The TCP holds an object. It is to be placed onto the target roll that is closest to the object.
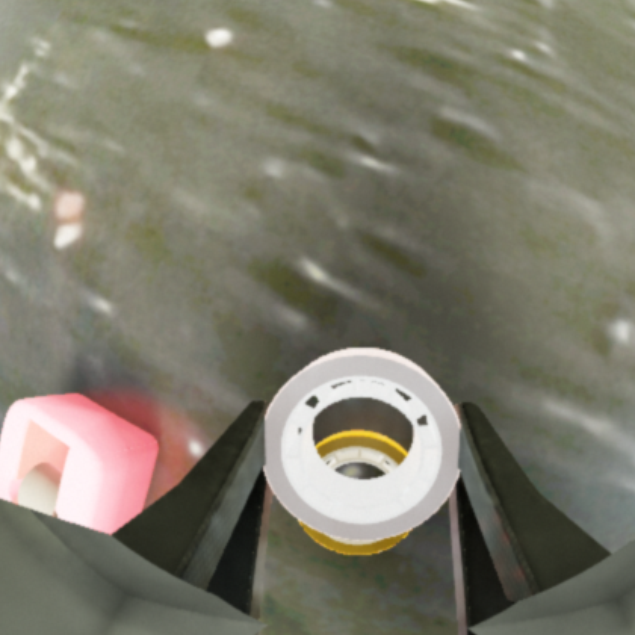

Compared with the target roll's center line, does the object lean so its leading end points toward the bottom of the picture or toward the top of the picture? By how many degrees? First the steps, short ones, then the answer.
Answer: Leading end at (362, 433)
10 mm back along its center line: (361, 444)
If it were straight, that would be at (361, 438)
The difference has a component of 6.0 px toward the bottom of the picture
At about 4.21 px/mm, that's 6.0 / 4.21 = 1.4 mm
Its tail end leans asin(1.4 / 10) = 8° that way, so its leading end points toward the top of the picture
=> 8 deg up

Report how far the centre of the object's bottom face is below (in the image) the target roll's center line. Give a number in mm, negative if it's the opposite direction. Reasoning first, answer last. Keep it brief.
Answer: Leading end at (362, 433), target roll at (357, 497)
Gap along the axis ≈ 32.0 mm
Pushed straight on, it lands at (365, 421)
Its miss has a component of 75.9 px toward the top of the picture
Scale that way ≈ 2.97 px/mm
Offset = 75.9 / 2.97 = 25.6 mm
=> -25.6
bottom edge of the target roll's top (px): (357, 555)
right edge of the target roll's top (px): (424, 496)
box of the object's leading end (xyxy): [276, 347, 450, 511]
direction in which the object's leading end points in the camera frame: [0.00, 0.18, 0.98]
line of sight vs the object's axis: 15 deg
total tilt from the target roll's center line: 8 deg
